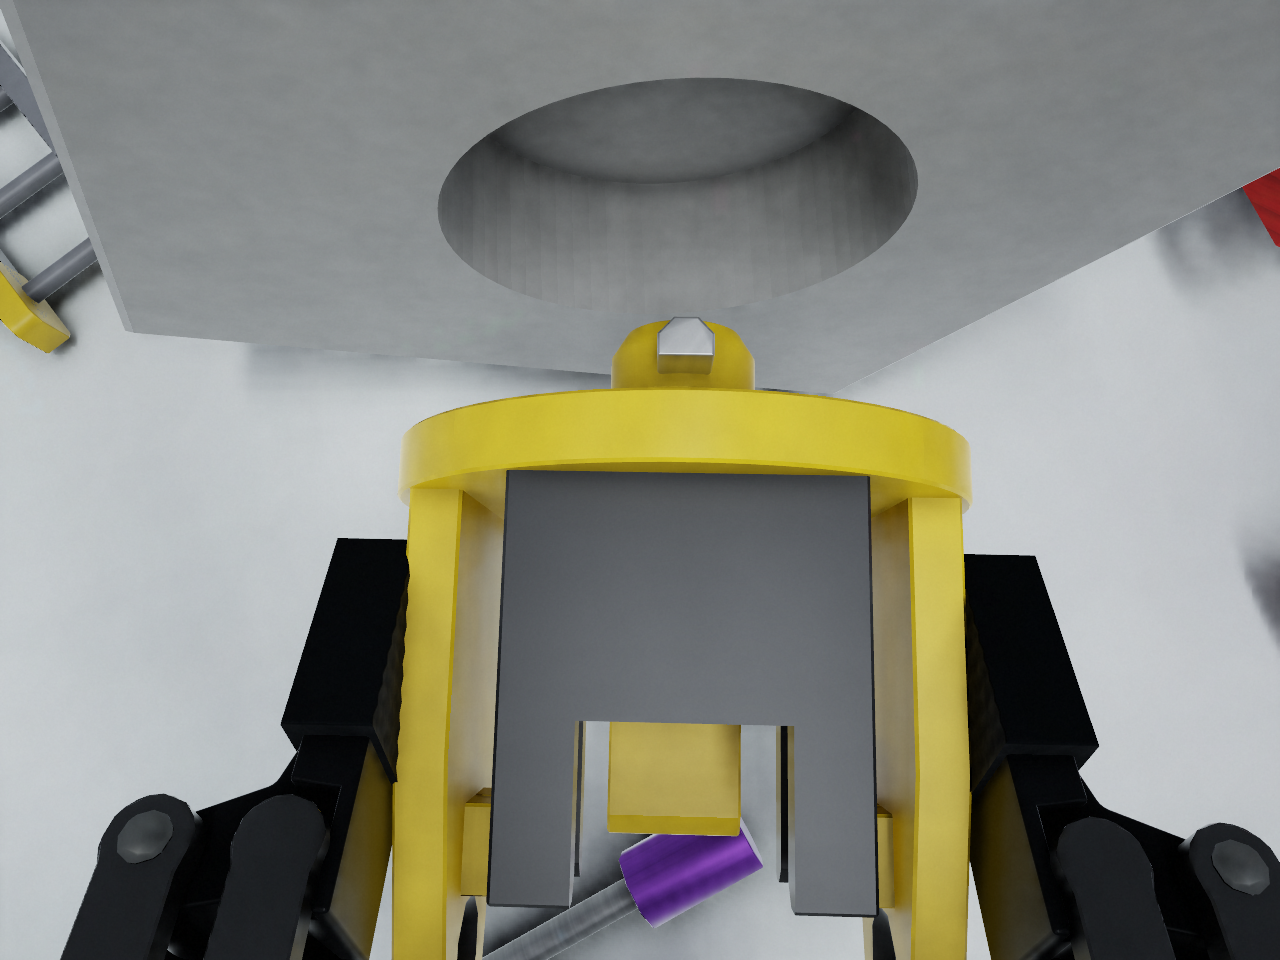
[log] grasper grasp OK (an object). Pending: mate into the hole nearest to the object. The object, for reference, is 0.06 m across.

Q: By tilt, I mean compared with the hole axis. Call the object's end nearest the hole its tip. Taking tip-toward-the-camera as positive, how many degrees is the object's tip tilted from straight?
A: 2 degrees

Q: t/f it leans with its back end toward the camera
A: false

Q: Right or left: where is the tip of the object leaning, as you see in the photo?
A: right

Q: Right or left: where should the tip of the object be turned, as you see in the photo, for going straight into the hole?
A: left

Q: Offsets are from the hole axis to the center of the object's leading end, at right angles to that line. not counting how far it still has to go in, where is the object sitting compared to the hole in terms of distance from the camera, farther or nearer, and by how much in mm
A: nearer, 14.2 mm

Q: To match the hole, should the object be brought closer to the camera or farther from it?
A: Farther

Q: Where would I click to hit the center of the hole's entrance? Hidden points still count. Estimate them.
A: (675, 225)

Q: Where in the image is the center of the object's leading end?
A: (683, 337)

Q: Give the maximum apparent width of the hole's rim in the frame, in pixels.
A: 481

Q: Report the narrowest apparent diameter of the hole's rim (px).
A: 233

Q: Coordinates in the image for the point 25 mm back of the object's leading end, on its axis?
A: (680, 558)

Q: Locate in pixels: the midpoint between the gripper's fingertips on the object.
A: (680, 612)

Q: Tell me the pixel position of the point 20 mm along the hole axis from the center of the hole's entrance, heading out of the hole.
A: (683, 368)

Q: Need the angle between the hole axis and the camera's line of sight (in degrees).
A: 63

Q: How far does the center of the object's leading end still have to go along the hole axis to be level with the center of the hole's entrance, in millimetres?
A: 21.0 mm

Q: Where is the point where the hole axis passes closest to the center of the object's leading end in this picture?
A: (683, 376)

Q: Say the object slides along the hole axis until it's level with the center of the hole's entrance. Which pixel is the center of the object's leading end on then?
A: (674, 167)
